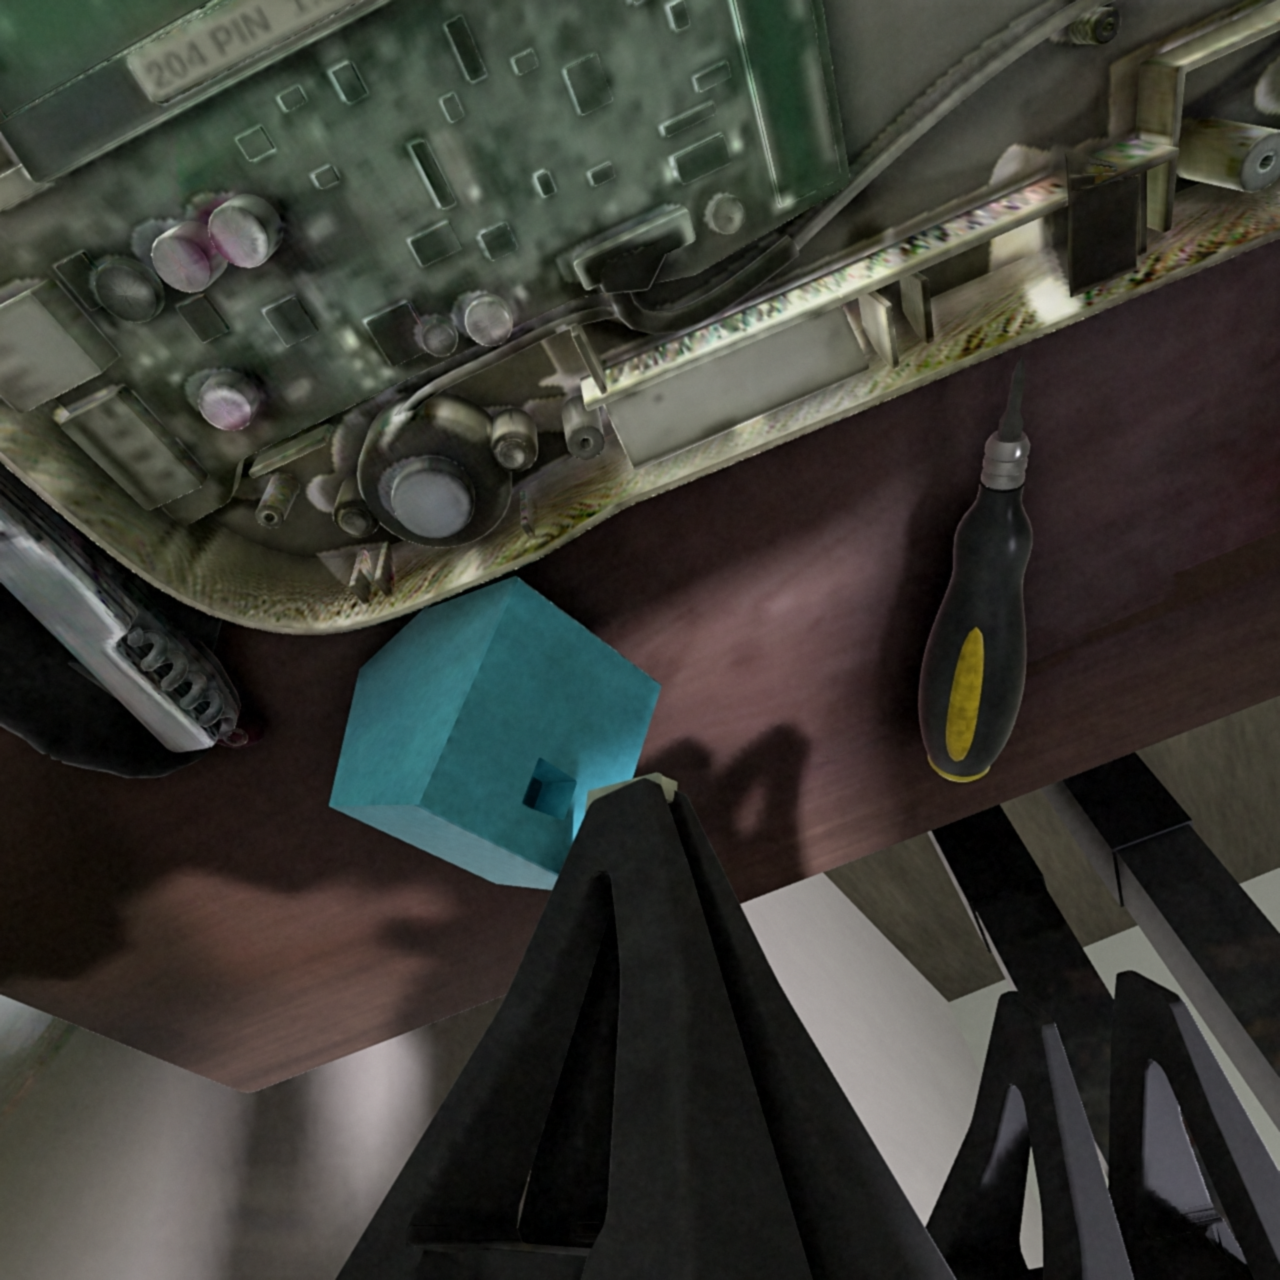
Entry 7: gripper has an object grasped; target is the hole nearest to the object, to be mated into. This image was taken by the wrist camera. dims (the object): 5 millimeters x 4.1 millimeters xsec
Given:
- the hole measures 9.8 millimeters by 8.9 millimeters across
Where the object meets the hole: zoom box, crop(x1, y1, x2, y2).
crop(440, 660, 710, 930)
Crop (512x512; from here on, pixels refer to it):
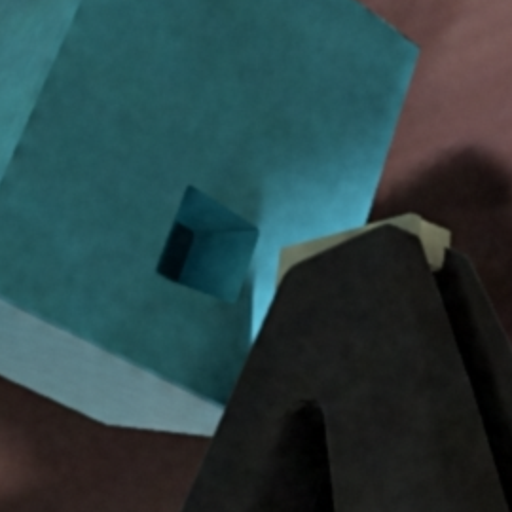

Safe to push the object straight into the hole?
No. Swing the object's back end 8° down in the image, pivoting on its leading end. Twist it 8° clockwise, as seen from its back end. Move the object 3 mm up in the image and 4 mm toward the camera. Then slide it straight in.

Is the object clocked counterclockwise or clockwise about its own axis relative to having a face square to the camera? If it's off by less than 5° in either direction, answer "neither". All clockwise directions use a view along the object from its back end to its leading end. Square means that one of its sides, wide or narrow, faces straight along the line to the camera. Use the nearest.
Clockwise
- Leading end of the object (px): [297, 276]
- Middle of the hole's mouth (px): [210, 248]
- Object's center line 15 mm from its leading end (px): [408, 249]
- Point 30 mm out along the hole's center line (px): [436, 241]
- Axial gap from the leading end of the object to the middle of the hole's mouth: 9 mm
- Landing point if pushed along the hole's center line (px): [239, 277]
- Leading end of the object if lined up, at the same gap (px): [267, 247]
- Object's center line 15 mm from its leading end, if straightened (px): [411, 275]
